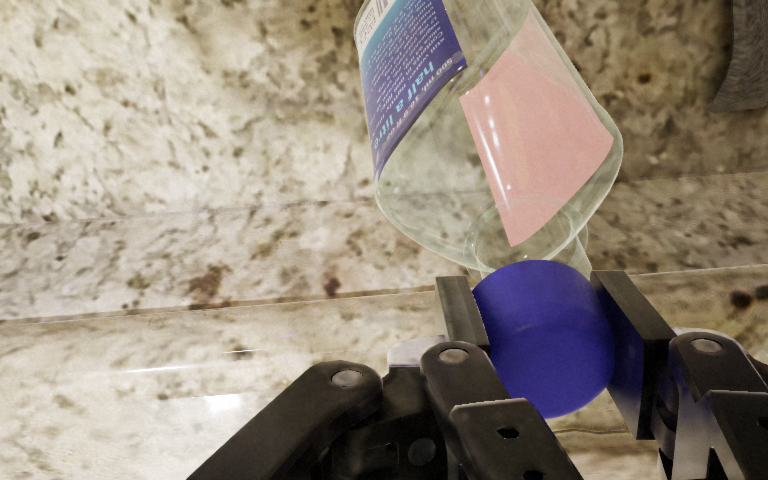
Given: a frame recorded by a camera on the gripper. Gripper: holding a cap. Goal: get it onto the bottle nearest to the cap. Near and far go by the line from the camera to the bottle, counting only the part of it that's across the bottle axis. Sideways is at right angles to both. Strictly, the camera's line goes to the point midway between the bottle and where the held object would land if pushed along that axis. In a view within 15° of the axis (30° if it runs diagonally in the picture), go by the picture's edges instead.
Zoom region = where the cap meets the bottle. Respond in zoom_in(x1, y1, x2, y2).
zoom_in(370, 170, 660, 460)
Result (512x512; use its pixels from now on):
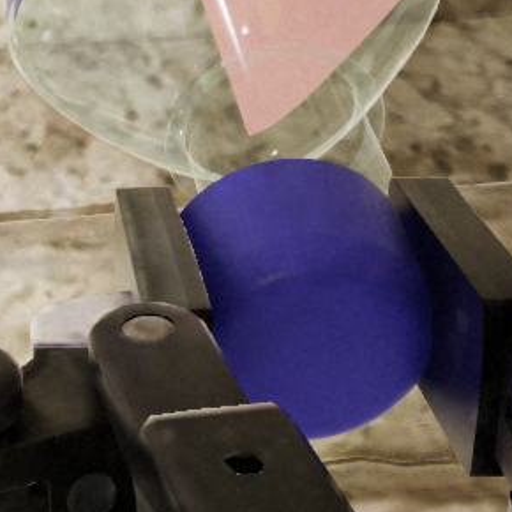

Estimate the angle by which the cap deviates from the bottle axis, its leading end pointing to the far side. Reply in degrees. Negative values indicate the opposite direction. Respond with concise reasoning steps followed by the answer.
If it were straight, the cap would be seen about 47° from end-on
It's seen about 39° from end-on
Its tail end leans 47 - 39 = 8° to the near side, so its leading end points to the far side
Answer: 8

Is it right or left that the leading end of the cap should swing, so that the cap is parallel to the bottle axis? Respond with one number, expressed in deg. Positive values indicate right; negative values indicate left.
-1

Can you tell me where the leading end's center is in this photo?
x=281, y=257

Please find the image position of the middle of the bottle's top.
x=299, y=202

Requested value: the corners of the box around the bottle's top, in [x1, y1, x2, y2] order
[205, 129, 394, 270]

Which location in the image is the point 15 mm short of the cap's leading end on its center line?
x=305, y=333

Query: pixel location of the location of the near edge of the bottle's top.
x=276, y=136

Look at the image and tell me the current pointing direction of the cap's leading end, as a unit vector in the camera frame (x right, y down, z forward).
[-0.02, -0.52, 0.85]
